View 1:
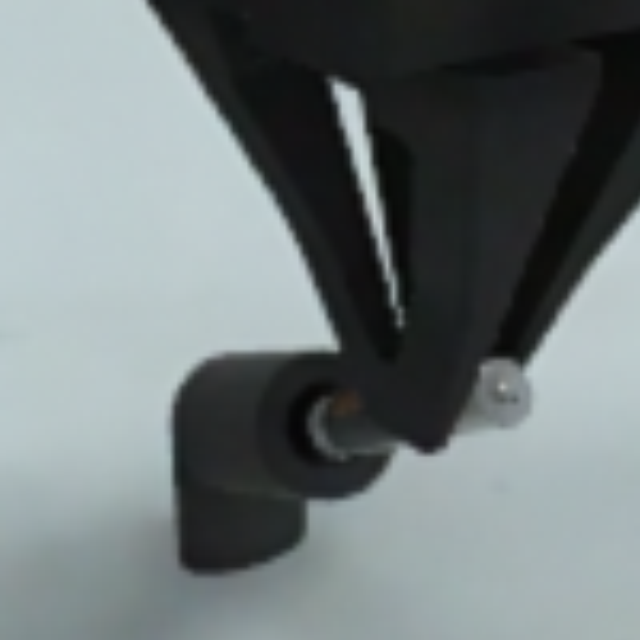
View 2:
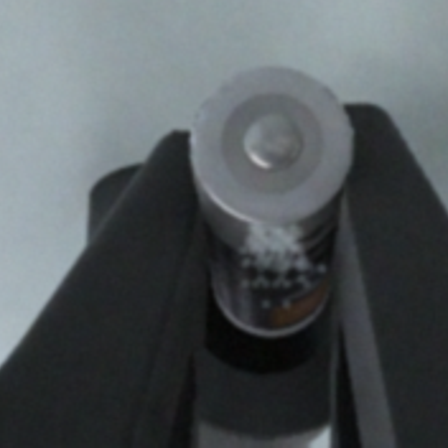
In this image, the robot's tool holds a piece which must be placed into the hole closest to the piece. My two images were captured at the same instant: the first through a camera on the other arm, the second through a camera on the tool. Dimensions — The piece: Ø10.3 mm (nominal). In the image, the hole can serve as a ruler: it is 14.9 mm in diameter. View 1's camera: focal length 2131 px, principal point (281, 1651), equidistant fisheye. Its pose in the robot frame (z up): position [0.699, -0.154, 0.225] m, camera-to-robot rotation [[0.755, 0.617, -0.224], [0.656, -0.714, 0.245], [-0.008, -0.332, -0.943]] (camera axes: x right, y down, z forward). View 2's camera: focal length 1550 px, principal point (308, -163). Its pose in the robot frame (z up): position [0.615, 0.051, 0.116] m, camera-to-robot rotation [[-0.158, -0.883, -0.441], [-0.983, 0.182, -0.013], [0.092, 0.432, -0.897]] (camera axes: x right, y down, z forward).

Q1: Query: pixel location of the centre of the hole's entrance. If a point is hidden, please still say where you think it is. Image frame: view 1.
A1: (329, 425)

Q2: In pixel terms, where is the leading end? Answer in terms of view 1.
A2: (334, 427)

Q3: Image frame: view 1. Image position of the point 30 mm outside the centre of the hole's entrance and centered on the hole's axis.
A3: (414, 430)

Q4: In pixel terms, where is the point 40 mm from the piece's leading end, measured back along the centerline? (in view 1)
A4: (491, 395)

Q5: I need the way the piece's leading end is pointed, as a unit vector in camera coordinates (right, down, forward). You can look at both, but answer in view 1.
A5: [-0.53, -0.35, 0.77]

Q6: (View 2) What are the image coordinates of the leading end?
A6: (271, 277)

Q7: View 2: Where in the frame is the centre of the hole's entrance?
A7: (262, 287)

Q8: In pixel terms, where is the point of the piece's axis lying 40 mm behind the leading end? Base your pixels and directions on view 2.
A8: (272, 156)

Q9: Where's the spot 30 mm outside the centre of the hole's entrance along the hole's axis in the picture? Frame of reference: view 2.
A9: (342, 174)

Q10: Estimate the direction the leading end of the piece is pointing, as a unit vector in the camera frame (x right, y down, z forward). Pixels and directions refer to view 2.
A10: [-0.02, 0.45, 0.89]

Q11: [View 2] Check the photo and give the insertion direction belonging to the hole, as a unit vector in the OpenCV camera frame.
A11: [-0.22, 0.51, 0.83]

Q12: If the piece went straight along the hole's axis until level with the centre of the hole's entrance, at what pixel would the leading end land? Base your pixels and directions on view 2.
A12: (265, 285)

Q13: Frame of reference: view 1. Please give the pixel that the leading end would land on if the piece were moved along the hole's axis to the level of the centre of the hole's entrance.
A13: (327, 426)

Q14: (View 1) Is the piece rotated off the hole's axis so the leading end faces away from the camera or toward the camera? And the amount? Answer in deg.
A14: Toward, 9°

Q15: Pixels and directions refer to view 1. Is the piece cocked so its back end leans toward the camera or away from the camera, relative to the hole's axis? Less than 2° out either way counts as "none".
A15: Away

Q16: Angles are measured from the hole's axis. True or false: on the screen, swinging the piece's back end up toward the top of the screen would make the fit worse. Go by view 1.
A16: True

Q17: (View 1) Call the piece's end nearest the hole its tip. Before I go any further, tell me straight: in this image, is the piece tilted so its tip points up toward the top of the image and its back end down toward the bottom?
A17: No

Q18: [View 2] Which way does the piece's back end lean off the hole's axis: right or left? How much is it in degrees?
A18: Left, 11°

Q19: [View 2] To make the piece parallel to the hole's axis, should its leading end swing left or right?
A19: Left
